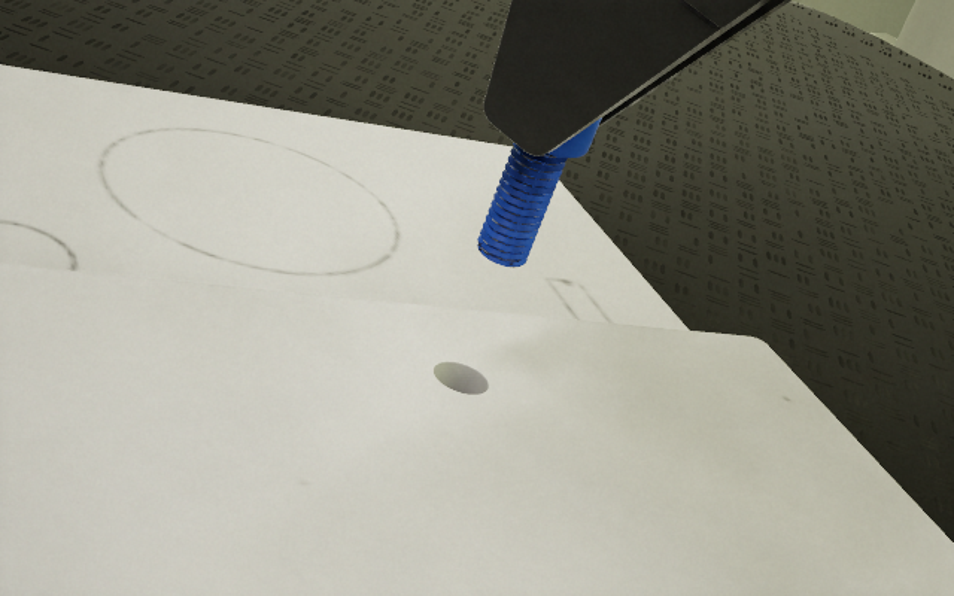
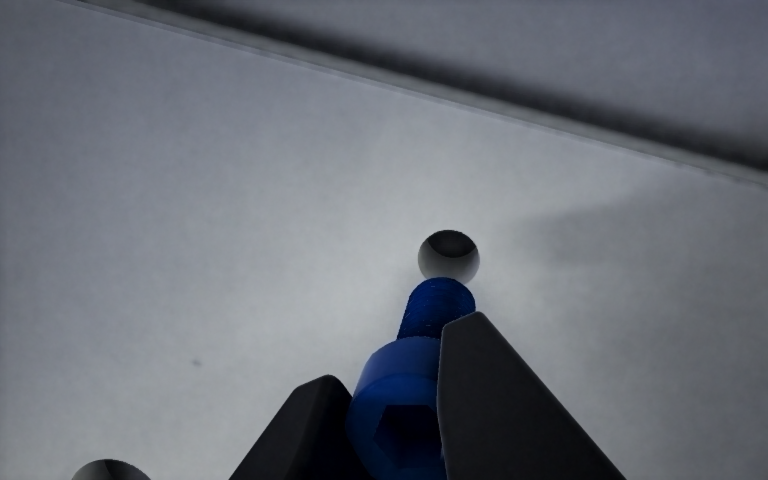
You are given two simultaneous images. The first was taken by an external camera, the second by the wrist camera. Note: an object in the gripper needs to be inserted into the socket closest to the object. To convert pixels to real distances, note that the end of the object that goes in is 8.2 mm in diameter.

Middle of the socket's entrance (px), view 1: (461,377)
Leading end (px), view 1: (501,252)
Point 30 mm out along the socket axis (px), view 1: (522,211)
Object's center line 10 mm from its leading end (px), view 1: (522,196)
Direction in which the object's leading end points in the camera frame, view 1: [-0.31, 0.81, 0.49]
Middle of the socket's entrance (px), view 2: (448,259)
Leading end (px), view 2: (442,305)
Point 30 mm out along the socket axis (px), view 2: (435,344)
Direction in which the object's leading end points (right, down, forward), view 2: [0.16, -0.36, 0.92]
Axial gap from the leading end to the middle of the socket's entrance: 22 mm
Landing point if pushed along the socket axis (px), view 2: (451,249)
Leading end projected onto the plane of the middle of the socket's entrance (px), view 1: (457,371)
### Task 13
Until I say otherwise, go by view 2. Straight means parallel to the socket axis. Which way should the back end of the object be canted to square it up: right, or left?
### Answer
It should be canted right.
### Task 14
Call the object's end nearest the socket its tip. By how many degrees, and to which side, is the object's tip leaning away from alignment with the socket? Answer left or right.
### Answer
1.6 degrees, right
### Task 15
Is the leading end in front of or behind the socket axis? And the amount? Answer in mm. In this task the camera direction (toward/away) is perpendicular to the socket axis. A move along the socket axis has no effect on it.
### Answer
In front, 2 mm
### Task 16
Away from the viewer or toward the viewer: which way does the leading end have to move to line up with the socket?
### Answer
Away
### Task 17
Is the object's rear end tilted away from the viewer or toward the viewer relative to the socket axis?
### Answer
Away
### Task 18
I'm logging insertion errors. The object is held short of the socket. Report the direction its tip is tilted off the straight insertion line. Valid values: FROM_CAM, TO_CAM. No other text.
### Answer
TO_CAM
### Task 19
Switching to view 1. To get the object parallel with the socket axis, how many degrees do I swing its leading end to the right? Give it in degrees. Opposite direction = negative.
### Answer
0.9
